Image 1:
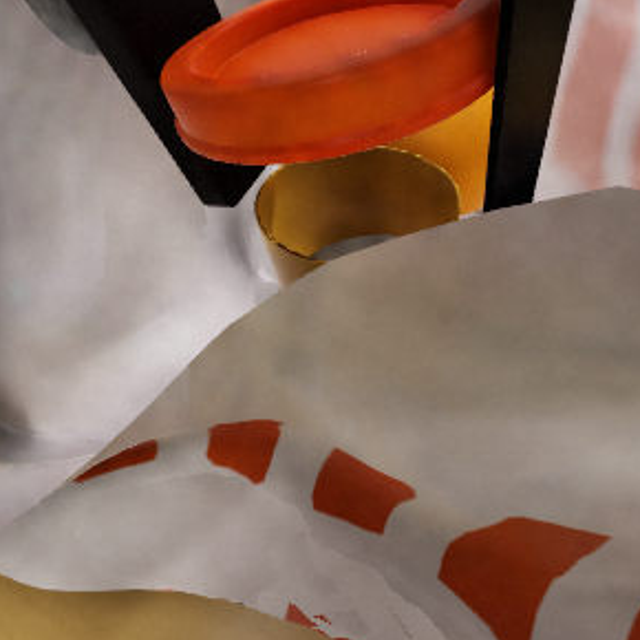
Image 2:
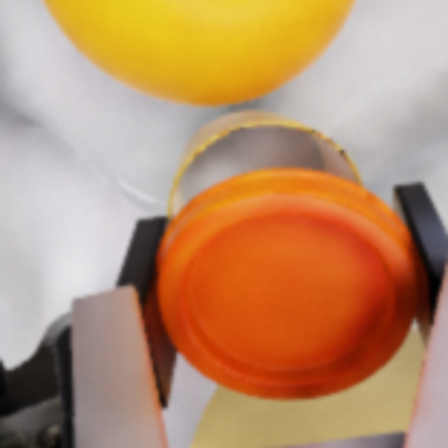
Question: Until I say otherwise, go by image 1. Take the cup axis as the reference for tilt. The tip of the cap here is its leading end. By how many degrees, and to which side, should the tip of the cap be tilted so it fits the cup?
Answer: 10° to the left
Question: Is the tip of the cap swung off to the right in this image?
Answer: Yes.
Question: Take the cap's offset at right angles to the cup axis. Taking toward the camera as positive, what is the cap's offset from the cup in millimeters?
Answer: 4.2 mm
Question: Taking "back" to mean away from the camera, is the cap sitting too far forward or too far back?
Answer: too far forward
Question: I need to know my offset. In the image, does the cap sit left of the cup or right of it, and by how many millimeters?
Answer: Left of it, 2.1 mm
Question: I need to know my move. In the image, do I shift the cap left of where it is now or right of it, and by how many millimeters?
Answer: Right of it, 2.1 mm
